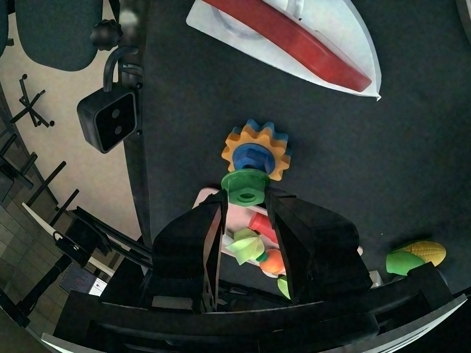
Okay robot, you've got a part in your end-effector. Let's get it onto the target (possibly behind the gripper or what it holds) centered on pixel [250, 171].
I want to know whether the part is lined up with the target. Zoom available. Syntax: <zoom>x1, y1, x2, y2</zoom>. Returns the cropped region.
<zoom>220, 130, 320, 230</zoom>
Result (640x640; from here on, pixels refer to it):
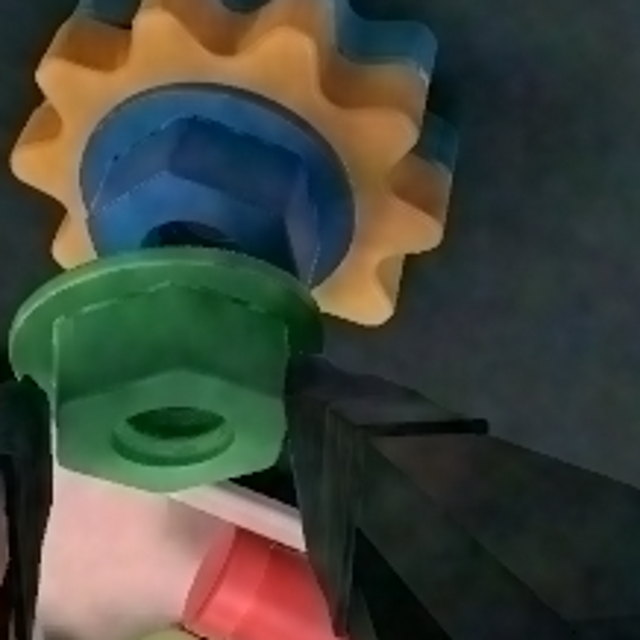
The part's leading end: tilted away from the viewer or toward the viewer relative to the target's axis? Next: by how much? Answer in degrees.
toward, 6.3 deg
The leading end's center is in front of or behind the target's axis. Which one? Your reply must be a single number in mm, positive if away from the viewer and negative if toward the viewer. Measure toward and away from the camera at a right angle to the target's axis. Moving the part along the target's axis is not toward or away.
0
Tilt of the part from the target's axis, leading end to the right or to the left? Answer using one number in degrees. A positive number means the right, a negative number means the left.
-19.6
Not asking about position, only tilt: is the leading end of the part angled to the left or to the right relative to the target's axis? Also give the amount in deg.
left, 19.6 deg
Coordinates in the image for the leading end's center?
(166, 337)
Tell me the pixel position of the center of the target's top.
(193, 264)
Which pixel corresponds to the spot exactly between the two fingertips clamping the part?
(160, 387)
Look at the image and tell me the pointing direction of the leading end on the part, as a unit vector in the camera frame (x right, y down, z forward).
[-0.02, -0.82, 0.56]
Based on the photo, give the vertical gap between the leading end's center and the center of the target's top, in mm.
12 mm
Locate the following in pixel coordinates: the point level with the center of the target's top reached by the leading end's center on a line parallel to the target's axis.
(194, 262)
